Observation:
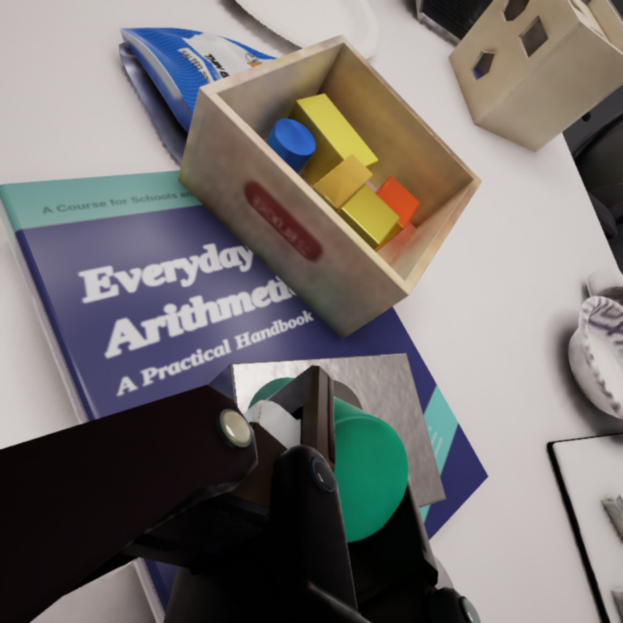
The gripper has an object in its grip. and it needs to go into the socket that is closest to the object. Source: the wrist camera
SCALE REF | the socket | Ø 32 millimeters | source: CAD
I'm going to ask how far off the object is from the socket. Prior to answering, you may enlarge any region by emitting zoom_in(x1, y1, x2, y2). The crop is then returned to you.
zoom_in(110, 190, 450, 530)
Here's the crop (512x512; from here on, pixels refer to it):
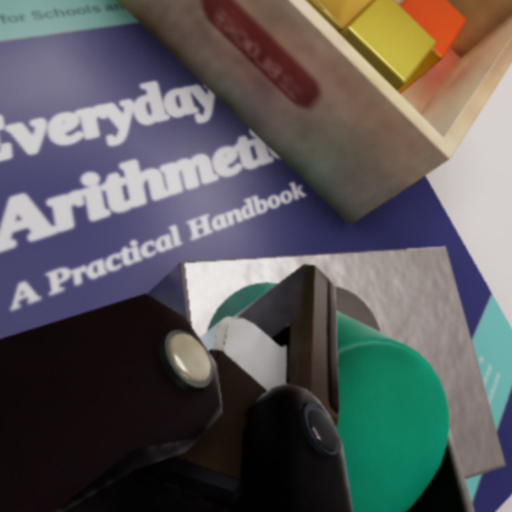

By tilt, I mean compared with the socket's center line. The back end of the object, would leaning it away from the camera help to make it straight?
Yes

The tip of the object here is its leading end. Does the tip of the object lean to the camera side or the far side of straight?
It leans to the far side, by 14°.

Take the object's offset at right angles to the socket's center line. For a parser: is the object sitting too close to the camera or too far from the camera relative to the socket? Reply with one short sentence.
It is too close to the camera.

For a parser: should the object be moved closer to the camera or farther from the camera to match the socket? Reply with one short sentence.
It should be moved farther from the camera.

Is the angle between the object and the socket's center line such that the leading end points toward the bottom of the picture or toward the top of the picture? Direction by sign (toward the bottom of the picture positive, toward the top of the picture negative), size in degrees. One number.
-19

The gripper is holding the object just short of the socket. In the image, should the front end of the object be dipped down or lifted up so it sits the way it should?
down
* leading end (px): [262, 340]
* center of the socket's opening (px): [335, 341]
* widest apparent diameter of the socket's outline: 118 px
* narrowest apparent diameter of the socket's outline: 96 px
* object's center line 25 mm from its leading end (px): [294, 369]
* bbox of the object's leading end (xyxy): [204, 282, 317, 400]
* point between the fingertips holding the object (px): [336, 363]
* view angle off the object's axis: 21°
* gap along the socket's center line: 7.0 mm
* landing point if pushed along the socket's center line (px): [252, 345]
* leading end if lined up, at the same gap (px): [348, 337]
